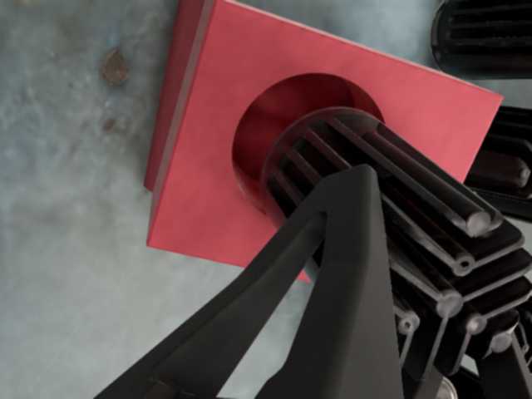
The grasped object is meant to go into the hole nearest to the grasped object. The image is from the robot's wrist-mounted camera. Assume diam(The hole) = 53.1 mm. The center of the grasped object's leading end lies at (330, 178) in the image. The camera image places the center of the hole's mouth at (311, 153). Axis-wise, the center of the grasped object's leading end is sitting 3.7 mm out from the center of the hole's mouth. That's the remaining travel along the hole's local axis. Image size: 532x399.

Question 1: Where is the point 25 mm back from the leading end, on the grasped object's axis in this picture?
(359, 209)
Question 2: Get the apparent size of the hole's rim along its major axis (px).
160
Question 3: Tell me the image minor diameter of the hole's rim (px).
147
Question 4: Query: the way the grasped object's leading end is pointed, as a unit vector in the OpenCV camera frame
[-0.23, -0.39, 0.89]
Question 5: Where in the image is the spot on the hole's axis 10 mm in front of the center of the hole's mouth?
(318, 163)
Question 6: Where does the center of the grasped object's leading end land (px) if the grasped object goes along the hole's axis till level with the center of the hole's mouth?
(328, 174)
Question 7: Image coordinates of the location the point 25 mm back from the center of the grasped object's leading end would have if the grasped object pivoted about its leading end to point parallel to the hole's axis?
(352, 208)
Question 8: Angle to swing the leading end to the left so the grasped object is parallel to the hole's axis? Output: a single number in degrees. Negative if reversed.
-5
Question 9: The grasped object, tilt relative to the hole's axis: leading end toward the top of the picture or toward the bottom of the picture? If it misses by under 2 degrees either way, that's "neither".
neither
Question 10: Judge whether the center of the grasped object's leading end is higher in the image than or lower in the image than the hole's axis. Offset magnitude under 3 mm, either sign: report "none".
lower
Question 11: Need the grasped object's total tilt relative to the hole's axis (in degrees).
5
